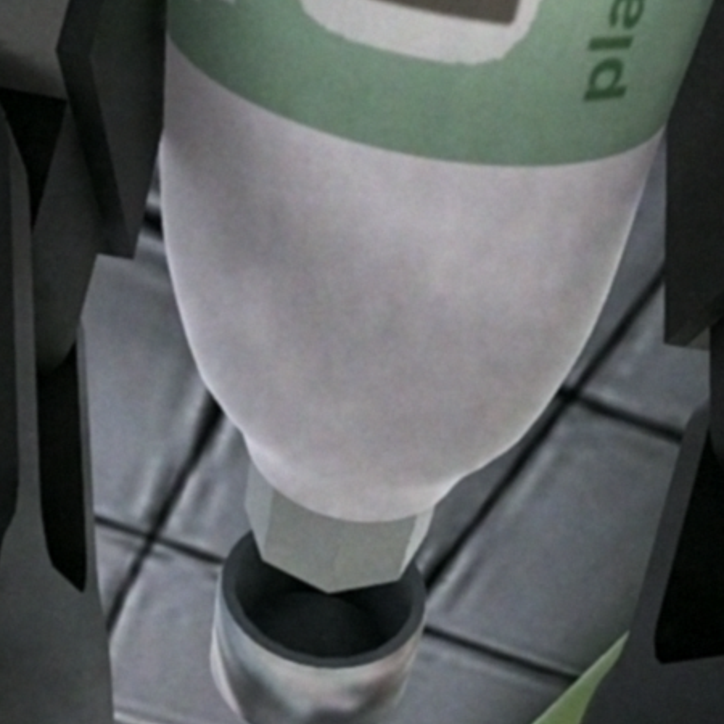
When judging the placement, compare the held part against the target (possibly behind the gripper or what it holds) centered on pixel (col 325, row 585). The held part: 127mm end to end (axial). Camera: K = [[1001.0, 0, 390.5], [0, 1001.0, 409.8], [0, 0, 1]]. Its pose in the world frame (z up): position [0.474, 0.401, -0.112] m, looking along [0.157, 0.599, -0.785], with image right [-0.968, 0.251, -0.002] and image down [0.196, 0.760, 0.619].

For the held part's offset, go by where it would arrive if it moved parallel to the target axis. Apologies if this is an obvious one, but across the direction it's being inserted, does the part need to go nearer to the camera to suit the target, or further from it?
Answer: further
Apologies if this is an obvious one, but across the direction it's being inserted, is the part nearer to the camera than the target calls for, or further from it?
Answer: nearer
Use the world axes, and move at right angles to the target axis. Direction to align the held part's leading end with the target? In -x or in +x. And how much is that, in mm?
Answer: -x, 0.2 mm
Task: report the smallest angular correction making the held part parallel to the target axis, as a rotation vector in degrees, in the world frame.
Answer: [3, -2, 0]
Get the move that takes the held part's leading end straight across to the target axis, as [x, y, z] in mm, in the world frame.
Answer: [-0.2, 0.1, -2.0]
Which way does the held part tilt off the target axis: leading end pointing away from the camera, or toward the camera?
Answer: Away
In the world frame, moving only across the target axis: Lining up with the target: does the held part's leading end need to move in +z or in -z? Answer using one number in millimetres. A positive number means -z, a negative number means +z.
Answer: 2.0
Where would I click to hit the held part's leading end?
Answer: (336, 520)
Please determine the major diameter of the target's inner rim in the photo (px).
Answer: 180 px
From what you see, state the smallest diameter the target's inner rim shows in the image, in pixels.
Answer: 135 px
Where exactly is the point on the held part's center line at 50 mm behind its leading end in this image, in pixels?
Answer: (421, 88)
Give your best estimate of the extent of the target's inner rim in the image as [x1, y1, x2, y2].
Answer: [234, 521, 413, 658]
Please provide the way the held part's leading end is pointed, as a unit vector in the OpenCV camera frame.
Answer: [-0.17, 0.74, 0.65]
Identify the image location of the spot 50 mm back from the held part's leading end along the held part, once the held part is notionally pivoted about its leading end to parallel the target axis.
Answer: (416, 71)
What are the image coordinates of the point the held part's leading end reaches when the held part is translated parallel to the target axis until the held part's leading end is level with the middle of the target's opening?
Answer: (322, 597)
